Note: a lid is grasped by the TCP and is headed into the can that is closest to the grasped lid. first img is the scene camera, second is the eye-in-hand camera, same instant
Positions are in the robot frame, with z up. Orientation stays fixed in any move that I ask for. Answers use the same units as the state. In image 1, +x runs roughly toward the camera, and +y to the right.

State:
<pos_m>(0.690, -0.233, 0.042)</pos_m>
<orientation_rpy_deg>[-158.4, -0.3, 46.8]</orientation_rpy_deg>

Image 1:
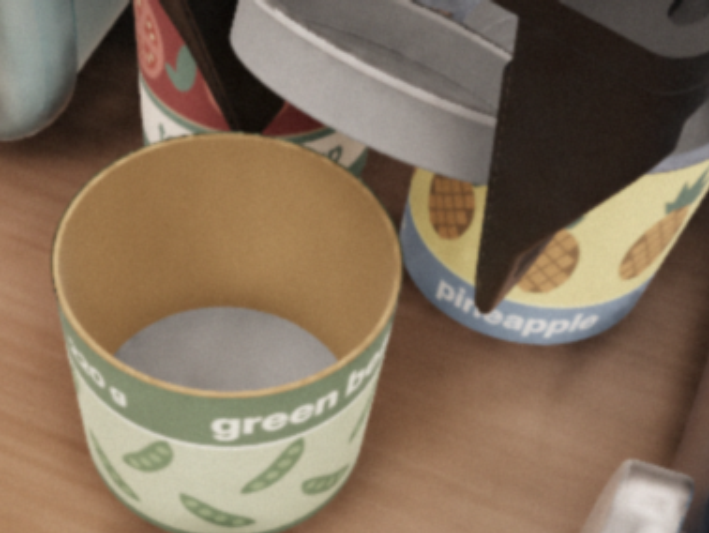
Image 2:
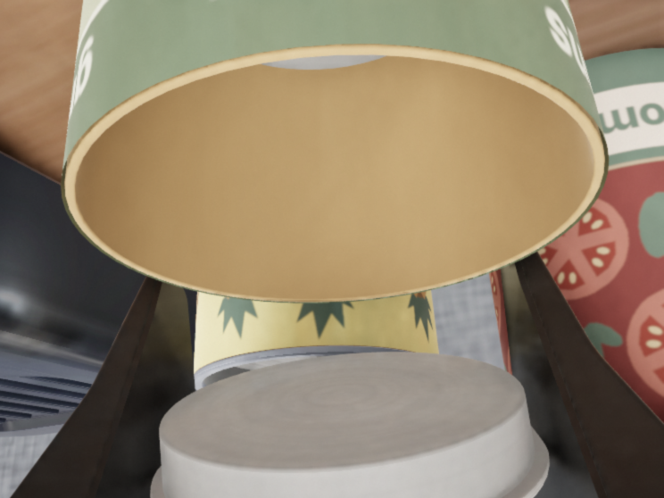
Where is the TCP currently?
(0.690, -0.233, 0.042)

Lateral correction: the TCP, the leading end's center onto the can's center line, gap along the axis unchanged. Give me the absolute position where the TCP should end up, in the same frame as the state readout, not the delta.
(0.712, -0.260, 0.042)
